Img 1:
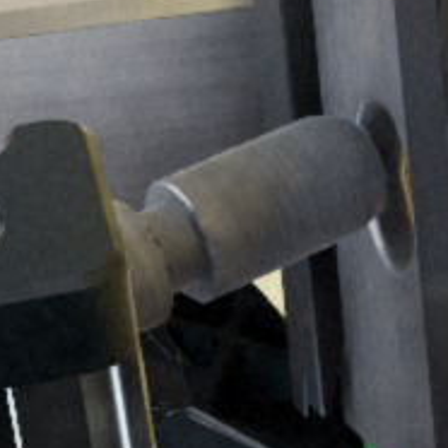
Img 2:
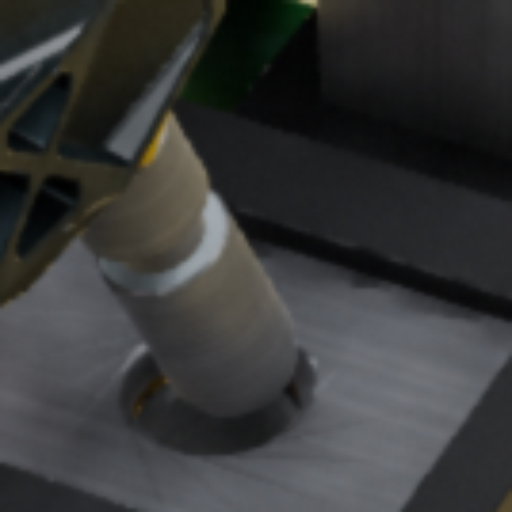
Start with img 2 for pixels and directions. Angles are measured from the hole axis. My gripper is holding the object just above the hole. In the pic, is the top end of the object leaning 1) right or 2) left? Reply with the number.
2

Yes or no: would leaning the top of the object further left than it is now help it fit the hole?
no

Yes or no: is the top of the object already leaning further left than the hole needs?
yes

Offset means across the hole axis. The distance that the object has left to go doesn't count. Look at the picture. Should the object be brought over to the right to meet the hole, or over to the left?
left

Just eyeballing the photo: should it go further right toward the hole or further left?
It should go further left.

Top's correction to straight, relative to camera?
8.8° away from the camera.
